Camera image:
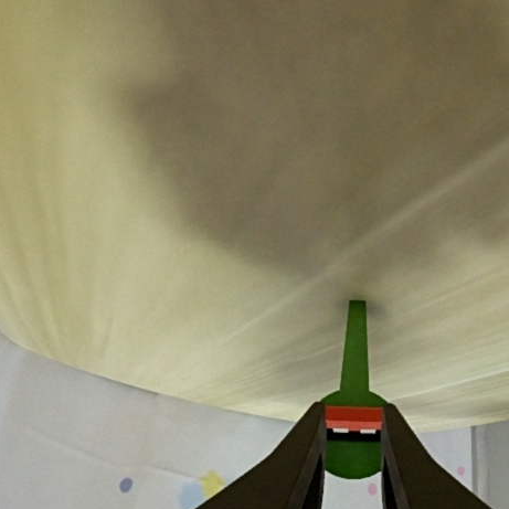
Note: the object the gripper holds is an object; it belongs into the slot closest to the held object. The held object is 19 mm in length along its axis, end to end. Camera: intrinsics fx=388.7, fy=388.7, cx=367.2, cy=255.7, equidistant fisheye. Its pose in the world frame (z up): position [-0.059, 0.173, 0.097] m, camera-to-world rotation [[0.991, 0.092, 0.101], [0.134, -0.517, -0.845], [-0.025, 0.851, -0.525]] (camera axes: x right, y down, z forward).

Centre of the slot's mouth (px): [353, 433]
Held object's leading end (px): [354, 431]
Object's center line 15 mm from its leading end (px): [354, 418]
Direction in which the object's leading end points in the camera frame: [-0.02, 0.66, 0.75]
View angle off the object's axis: 16°
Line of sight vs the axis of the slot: 6°
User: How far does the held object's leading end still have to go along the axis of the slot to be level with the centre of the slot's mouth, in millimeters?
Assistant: Can't tell exactly from nearly end-on: about 3 to 17 mm. A side view would help.
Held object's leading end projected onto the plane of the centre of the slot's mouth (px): [354, 433]
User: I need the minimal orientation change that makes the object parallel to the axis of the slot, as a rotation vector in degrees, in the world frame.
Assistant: [10, 1, -1]
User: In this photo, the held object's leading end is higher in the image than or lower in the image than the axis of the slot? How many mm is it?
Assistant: Lower, 0.2 mm
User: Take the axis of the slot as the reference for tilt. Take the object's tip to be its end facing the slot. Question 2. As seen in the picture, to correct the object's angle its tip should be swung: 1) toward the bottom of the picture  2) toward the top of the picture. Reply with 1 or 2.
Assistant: 2
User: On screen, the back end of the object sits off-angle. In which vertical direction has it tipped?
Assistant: Up
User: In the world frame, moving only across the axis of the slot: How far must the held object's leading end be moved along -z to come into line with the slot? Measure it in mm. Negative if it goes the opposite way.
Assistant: +0.2
